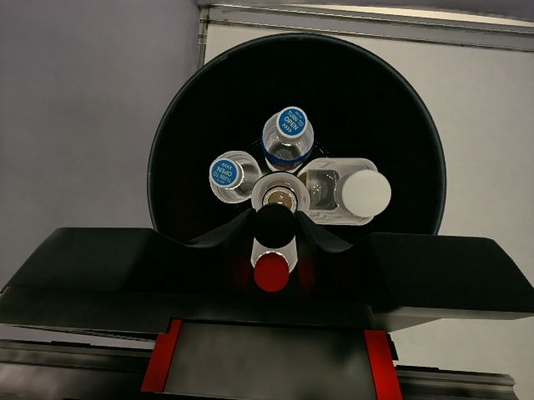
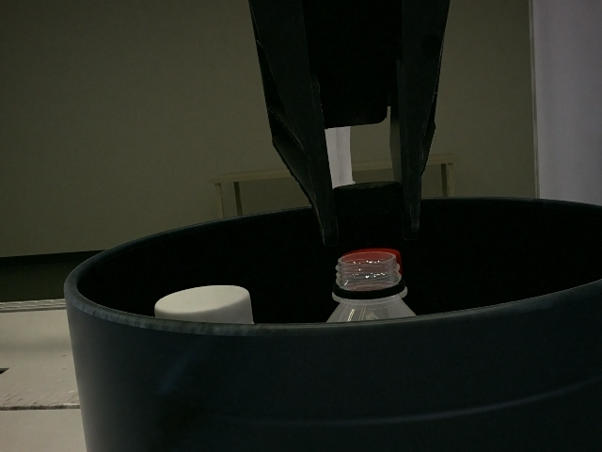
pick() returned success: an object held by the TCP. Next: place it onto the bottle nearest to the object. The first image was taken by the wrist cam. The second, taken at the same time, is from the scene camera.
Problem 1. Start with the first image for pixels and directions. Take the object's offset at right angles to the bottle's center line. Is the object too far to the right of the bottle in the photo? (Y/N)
N

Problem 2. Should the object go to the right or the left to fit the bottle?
It should go to the right.

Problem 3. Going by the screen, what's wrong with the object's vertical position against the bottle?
It's low

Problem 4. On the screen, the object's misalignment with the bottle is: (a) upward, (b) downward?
(b) downward

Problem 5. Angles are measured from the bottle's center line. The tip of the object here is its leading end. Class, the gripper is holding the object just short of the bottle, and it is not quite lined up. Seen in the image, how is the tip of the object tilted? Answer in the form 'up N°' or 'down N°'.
up 2°
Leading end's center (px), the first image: (274, 223)
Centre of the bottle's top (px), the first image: (279, 204)
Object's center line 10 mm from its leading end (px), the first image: (274, 226)
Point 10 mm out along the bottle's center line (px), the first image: (279, 205)
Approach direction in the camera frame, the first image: [0.07, -0.06, 1.00]
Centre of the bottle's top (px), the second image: (366, 257)
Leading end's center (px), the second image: (368, 210)
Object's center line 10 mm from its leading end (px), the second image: (366, 188)
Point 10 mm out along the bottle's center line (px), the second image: (364, 234)
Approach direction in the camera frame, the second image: [0.10, 0.98, 0.16]
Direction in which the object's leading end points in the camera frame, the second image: [0.10, 0.99, 0.13]
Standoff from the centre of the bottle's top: 18.3 mm
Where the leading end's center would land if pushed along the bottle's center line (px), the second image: (371, 251)
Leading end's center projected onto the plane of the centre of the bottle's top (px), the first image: (275, 219)
